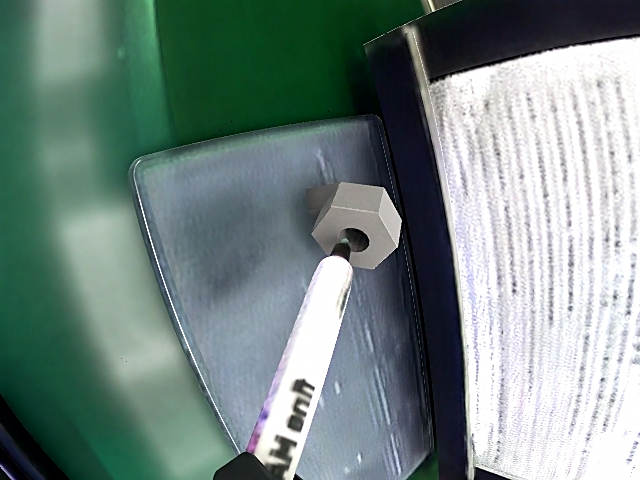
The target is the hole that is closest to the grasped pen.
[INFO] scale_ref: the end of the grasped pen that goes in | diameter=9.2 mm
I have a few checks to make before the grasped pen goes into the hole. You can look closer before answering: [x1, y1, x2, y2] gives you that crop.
[300, 180, 410, 290]
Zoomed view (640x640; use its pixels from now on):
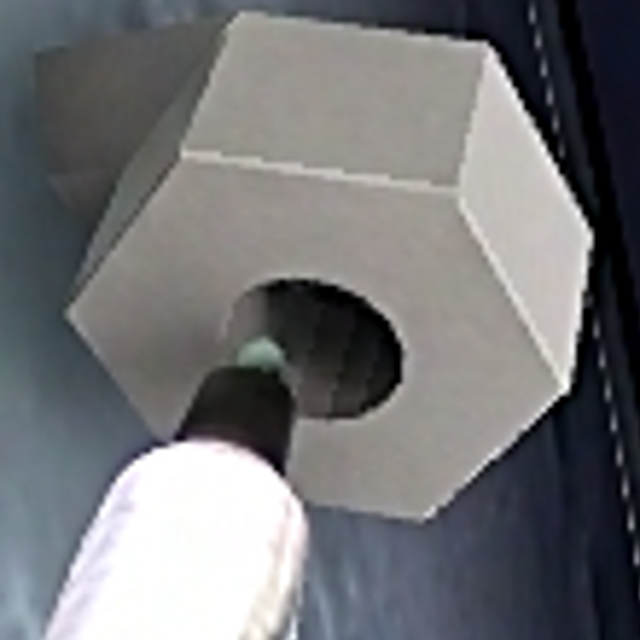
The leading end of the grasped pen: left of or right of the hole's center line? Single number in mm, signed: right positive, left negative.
-3.6
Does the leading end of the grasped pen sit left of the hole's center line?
Yes
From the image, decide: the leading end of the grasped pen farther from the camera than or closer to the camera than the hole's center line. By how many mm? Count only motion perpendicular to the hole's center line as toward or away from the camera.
0.8 mm farther
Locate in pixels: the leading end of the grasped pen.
[265, 346]
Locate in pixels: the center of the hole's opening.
[310, 352]
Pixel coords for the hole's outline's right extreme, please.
[402, 380]
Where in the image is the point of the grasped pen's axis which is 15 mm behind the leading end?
[222, 480]
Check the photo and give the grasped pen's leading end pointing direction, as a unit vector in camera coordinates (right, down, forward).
[0.27, -0.67, 0.70]
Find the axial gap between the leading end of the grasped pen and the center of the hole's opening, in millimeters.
0.1
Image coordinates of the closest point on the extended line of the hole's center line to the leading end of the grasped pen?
[310, 353]
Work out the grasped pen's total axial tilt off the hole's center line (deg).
0
